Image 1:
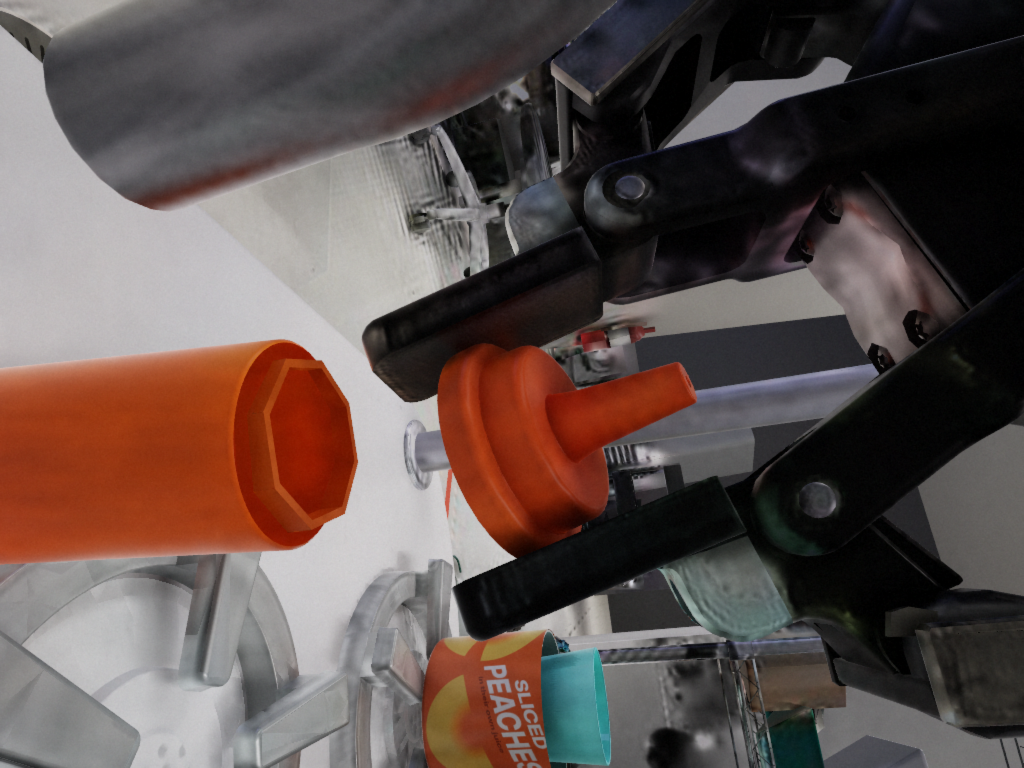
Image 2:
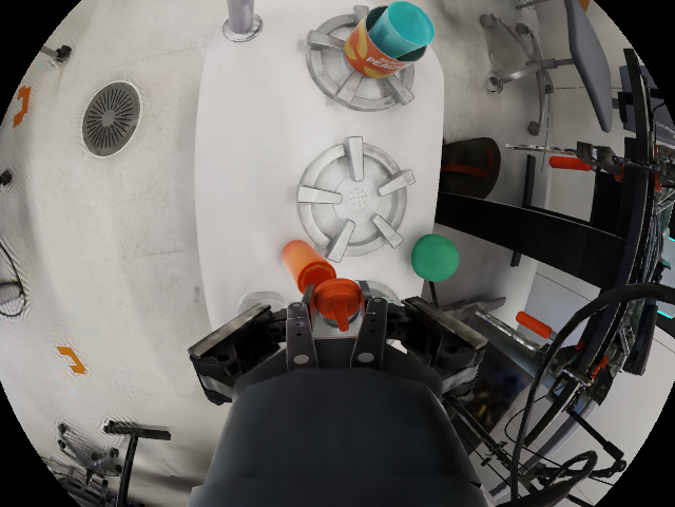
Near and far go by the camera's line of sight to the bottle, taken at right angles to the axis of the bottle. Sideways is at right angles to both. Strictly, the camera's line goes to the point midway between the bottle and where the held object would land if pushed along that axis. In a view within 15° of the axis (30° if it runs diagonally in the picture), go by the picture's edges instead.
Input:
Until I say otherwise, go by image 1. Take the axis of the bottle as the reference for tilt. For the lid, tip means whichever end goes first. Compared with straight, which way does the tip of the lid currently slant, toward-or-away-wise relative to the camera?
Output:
Away from the camera
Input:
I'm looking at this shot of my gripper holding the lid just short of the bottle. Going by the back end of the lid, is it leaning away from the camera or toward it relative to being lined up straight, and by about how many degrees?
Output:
Toward the camera, 13.6°
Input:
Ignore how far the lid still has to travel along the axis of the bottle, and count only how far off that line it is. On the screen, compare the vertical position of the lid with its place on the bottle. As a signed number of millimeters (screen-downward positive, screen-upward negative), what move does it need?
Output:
-7 mm
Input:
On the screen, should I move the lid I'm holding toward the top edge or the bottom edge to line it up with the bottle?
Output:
top
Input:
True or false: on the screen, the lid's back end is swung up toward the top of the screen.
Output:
True
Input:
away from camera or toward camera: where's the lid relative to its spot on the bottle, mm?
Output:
away from camera, 1 mm
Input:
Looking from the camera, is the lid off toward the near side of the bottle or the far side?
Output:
Far side
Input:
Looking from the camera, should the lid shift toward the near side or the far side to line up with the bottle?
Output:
Near side
